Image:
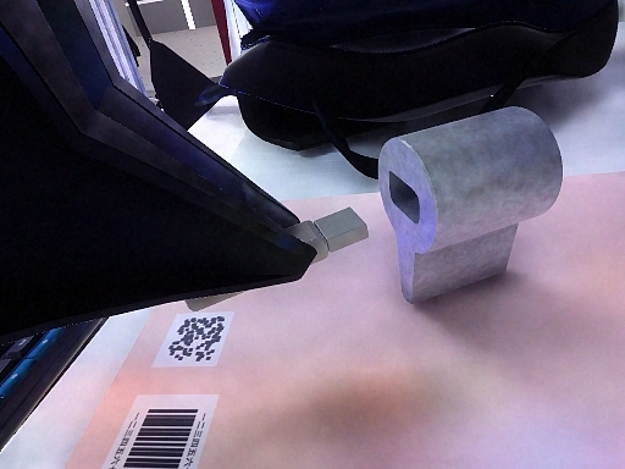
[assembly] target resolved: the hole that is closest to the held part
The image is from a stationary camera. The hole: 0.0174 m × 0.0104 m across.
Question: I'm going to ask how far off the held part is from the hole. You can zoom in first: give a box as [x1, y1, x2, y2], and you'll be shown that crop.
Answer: [290, 110, 480, 300]
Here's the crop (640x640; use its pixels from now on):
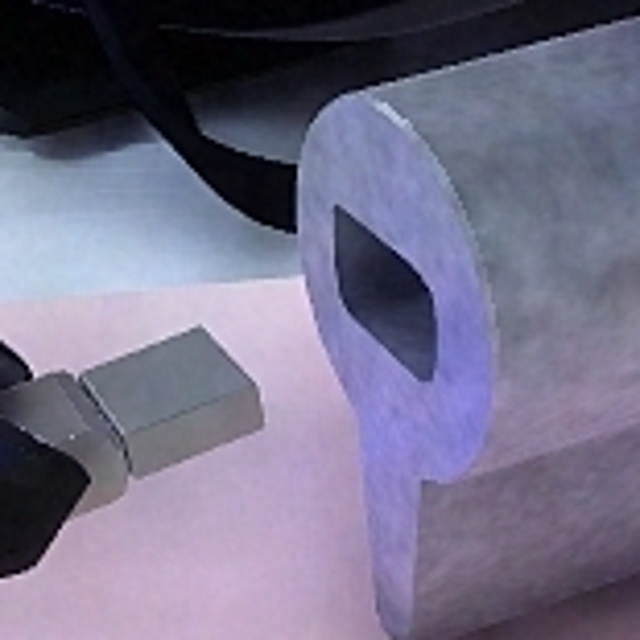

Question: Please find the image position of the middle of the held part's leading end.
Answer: [234, 374]

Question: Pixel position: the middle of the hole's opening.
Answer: [382, 294]

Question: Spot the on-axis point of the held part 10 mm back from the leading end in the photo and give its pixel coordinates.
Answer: [125, 417]

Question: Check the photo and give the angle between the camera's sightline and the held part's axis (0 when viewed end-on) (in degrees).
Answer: 75

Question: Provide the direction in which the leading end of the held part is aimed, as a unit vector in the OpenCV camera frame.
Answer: [0.92, -0.37, 0.14]

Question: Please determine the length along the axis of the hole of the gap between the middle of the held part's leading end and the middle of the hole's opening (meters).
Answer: 0.0134

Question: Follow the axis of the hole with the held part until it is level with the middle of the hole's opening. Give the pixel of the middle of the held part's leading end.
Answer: [377, 330]

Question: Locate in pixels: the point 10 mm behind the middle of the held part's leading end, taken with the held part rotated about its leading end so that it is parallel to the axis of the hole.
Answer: [123, 407]

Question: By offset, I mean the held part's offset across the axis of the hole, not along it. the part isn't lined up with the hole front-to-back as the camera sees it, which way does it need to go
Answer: forward, toward the camera

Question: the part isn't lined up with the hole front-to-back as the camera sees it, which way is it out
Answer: back, away from the camera

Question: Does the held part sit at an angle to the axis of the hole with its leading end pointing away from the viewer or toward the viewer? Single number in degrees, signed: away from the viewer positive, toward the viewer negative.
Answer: -2
